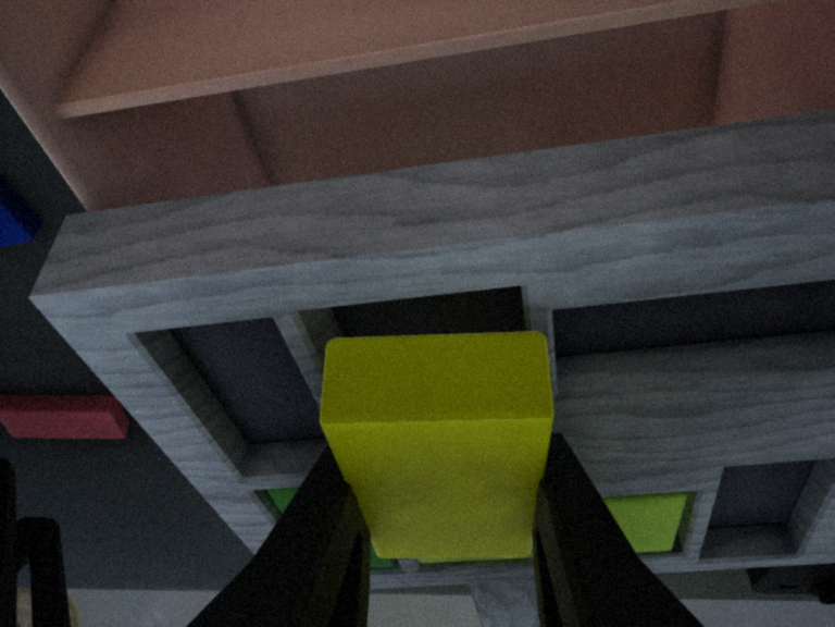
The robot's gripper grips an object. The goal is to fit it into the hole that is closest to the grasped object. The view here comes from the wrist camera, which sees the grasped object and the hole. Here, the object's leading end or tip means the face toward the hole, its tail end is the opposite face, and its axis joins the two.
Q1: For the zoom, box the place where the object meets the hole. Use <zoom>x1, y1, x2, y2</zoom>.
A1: <zoom>170, 180, 610, 620</zoom>
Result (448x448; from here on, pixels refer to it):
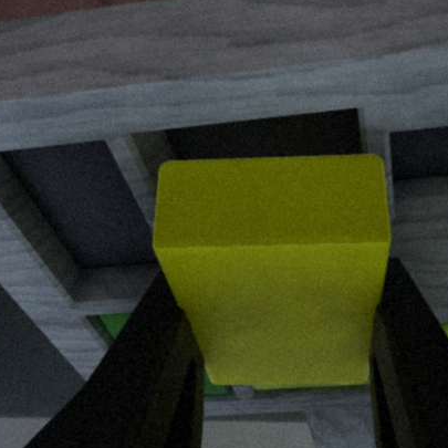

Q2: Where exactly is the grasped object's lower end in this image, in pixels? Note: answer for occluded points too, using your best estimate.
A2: (280, 251)

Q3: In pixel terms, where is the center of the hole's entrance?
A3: (275, 243)

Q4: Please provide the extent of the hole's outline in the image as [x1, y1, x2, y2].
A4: [124, 108, 383, 332]

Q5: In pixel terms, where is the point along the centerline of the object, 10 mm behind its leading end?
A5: (281, 311)

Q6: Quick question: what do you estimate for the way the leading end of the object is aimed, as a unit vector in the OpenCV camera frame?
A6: [0.01, -0.83, 0.55]

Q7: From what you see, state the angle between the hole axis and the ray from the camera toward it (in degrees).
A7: 58°

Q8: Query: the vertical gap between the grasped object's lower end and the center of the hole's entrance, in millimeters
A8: 3.3 mm

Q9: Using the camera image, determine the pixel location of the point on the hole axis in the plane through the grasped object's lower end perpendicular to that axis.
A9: (275, 261)

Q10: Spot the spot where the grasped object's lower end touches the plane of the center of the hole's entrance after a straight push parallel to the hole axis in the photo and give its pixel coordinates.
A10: (280, 233)

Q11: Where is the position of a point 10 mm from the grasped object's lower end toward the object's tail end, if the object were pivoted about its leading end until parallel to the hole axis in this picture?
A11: (281, 308)

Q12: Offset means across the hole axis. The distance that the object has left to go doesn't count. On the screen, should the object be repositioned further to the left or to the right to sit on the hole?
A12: It should be repositioned further to the left.

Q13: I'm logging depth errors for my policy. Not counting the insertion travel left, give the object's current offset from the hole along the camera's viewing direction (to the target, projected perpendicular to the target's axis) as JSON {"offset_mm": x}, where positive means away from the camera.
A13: {"offset_mm": -3.0}

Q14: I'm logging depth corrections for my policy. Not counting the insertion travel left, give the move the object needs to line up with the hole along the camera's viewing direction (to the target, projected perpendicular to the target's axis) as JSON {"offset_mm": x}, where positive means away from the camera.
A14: {"offset_mm": 3.0}

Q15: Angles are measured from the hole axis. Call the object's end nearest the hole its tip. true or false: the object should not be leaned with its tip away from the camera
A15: false

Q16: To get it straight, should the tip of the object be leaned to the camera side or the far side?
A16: Lean it 6° to the far side.

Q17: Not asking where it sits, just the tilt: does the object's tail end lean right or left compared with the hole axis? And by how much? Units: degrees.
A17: 0°

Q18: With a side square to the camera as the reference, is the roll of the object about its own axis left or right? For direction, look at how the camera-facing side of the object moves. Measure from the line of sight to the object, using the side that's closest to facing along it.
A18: Left

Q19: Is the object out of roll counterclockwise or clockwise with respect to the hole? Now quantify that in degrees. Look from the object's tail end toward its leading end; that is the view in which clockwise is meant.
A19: Clockwise, 6°

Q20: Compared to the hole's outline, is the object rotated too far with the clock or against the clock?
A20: with
